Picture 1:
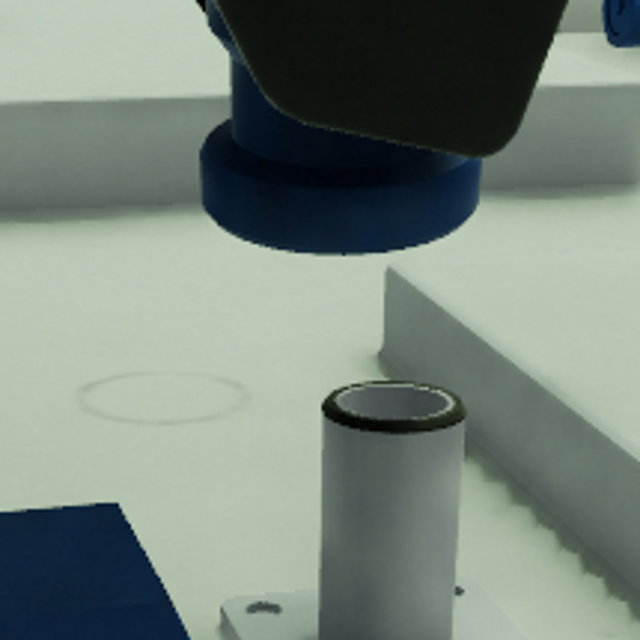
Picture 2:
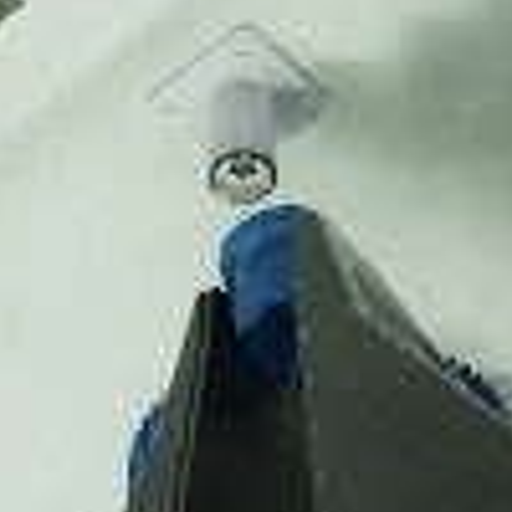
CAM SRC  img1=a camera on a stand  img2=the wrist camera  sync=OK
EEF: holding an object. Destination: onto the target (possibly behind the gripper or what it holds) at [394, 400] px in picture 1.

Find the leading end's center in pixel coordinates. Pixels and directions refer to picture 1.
(340, 207)
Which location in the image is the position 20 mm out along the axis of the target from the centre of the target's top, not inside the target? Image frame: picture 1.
(409, 17)
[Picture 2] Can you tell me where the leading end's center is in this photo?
(279, 251)
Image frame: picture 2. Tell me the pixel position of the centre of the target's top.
(242, 179)
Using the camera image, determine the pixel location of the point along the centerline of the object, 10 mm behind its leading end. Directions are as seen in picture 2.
(294, 307)
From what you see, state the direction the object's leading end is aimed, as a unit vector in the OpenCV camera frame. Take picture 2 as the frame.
[-0.20, -0.65, 0.73]
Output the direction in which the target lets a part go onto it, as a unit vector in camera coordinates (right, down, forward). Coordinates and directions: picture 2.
[-0.07, -0.70, 0.71]
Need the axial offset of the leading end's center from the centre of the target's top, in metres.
0.011 m
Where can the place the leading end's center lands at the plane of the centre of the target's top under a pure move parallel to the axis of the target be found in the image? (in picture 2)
(276, 190)
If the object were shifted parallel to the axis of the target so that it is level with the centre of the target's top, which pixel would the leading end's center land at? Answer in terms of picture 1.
(335, 415)
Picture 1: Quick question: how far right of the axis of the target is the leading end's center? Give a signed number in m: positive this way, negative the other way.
-0.003
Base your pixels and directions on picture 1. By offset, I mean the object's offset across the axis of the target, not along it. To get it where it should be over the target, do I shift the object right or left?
right
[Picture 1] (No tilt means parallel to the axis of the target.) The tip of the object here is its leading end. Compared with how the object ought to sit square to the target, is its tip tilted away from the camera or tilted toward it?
Away from the camera
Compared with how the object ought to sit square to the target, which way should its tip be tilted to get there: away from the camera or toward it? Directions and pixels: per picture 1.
Toward it
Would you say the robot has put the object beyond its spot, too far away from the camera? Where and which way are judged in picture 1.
No
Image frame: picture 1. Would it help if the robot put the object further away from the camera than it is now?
Yes
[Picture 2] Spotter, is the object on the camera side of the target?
No
